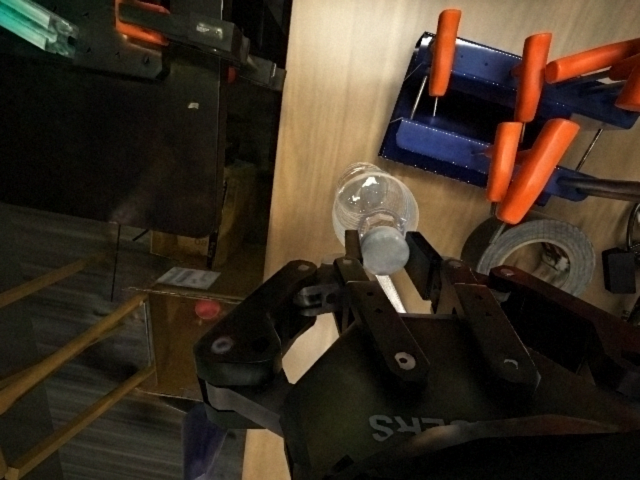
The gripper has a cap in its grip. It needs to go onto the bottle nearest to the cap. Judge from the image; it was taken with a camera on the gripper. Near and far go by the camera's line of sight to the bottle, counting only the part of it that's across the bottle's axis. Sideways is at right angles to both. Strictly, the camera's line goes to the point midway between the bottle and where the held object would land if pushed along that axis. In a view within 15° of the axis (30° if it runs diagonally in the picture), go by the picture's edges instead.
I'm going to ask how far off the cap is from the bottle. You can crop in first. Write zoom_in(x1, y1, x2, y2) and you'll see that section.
zoom_in(320, 180, 420, 280)
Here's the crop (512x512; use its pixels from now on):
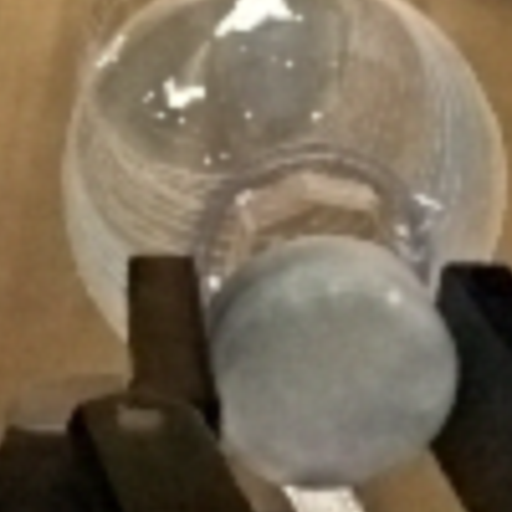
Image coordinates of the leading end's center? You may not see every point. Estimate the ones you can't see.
[314, 342]
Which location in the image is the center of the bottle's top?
[320, 277]
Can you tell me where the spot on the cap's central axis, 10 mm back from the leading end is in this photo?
[330, 391]
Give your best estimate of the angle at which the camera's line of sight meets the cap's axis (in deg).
33°
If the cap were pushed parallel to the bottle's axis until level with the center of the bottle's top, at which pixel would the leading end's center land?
[302, 306]
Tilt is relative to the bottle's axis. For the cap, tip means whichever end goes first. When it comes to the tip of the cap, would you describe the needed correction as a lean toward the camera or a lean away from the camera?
Away
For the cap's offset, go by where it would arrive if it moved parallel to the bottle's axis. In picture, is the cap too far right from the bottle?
No
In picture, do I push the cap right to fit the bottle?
Yes
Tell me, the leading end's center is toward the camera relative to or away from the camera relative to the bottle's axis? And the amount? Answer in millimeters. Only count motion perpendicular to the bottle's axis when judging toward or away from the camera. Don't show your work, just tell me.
Away, 2.7 mm
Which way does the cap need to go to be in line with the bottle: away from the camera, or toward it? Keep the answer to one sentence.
It needs to go toward the camera.
